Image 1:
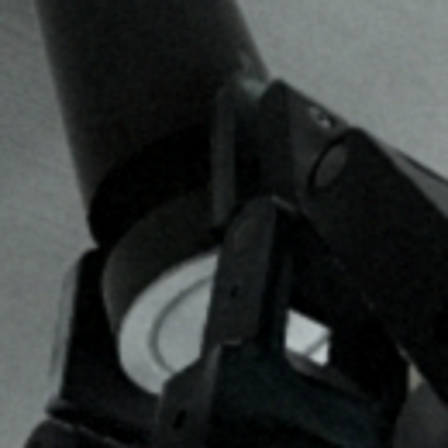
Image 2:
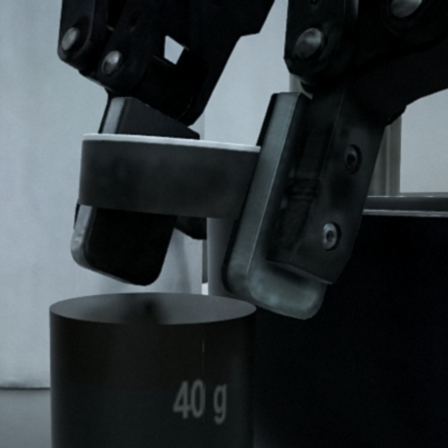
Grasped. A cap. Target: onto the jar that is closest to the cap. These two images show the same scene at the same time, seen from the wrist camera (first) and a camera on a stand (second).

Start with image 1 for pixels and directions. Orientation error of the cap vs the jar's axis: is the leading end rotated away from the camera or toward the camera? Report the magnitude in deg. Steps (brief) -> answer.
If it were straight, the cap would be seen about 57° from end-on
It's seen about 52° from end-on
Its tail end leans 57 - 52 = 5° toward the camera, so its leading end points away from the camera
=> Away, 5 degrees
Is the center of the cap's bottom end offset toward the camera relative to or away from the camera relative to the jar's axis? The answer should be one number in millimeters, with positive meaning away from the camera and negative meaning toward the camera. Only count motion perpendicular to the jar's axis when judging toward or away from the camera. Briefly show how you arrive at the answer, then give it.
Image 1: leading end at [226, 266], jar at [200, 202]
Image 2: leading end at [183, 211], jar at [153, 305]
Let g be the gap along the axis, d the offset away from image 1's camera, and s the offset to the right in image 1
s ≈ 0.6 mm
In image 1 it looks 11.3 mm out along the axis: 0.8 g + 0.6 d = 11.3
In image 2 it looks 5.8 mm across the axis (right is positive): -1.0 d - 0.01 s = 5.8
Solving: g = 18.5 mm, d = -5.8 mm
=> -5.8
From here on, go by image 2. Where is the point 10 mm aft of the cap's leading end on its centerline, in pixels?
[187, 159]
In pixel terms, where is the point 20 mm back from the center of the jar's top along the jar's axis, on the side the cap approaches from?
[153, 203]
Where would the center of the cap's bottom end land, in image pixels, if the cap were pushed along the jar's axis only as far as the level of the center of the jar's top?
[183, 306]
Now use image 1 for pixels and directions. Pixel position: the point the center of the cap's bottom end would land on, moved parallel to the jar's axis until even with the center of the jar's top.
[197, 182]
